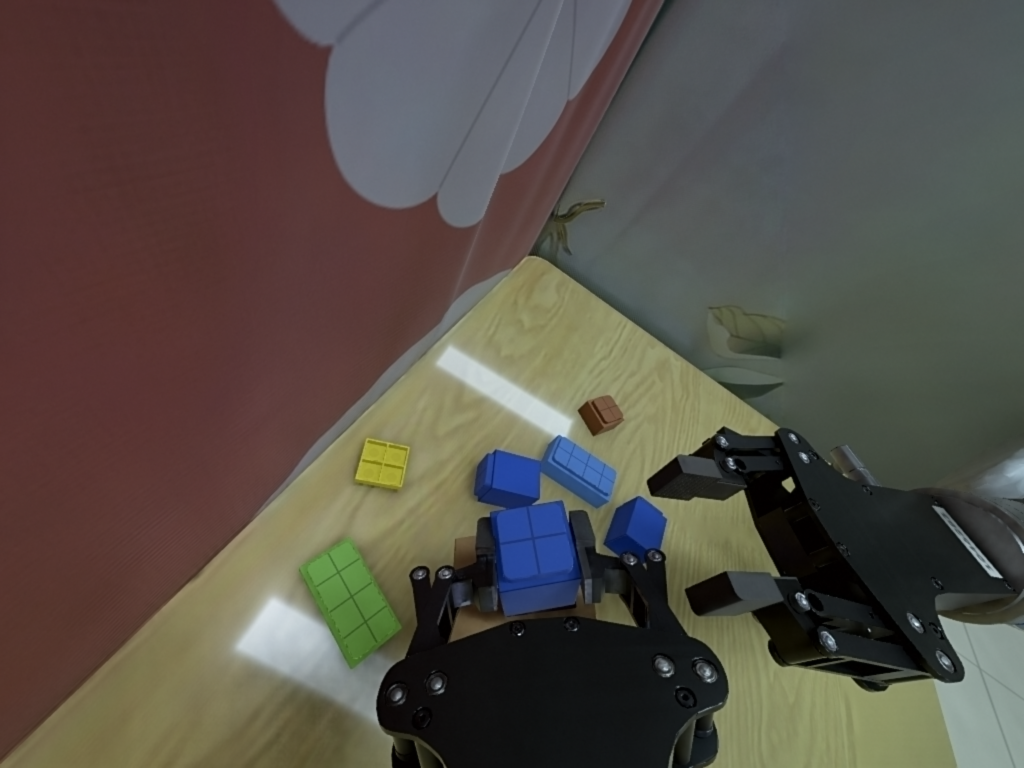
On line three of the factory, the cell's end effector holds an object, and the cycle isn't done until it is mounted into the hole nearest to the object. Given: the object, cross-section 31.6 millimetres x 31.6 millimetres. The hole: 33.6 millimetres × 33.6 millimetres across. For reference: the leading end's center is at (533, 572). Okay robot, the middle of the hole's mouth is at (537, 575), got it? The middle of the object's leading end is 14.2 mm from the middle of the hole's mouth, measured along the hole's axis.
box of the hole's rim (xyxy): [503, 539, 576, 617]
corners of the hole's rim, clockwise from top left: (503, 548), (565, 539), (576, 608), (506, 617)
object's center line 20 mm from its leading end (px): (533, 558)
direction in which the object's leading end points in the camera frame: [0.05, 0.66, 0.75]
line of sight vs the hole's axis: 24°
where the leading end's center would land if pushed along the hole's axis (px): (538, 584)

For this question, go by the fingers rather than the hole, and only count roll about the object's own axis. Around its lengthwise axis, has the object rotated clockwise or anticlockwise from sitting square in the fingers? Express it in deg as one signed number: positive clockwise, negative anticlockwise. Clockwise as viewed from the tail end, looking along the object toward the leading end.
-5

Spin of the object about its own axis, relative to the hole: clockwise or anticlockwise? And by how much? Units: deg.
5° anticlockwise

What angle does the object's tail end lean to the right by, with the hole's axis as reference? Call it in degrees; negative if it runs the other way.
6

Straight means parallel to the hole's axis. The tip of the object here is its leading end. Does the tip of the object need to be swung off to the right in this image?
Yes.

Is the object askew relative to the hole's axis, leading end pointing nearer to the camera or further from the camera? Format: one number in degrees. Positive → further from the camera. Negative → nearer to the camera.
9

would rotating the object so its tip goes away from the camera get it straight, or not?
no

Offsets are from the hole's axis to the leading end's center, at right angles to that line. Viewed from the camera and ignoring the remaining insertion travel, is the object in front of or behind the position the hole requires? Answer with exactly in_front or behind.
in_front

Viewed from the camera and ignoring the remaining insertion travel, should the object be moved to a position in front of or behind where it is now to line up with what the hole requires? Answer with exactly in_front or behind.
behind
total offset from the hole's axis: 4.3 mm
